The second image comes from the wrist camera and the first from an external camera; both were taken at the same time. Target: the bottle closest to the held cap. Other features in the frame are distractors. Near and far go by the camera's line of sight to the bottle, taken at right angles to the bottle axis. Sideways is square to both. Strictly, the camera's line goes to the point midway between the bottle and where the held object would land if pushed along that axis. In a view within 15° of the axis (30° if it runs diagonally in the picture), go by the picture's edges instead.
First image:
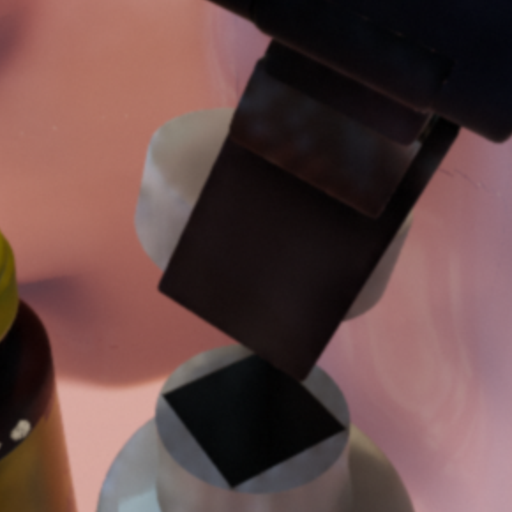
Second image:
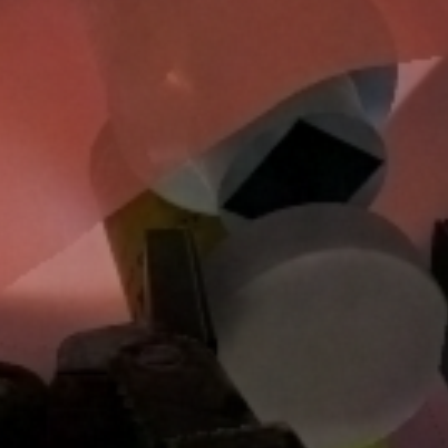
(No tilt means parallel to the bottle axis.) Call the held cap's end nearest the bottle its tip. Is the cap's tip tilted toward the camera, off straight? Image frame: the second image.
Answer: No.

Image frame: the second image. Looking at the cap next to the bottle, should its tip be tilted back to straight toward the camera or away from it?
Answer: Its tip should be tilted back toward the camera.

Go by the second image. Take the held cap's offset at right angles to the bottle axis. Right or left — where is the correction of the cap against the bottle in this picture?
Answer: Right

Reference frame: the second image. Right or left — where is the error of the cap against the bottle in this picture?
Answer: Left
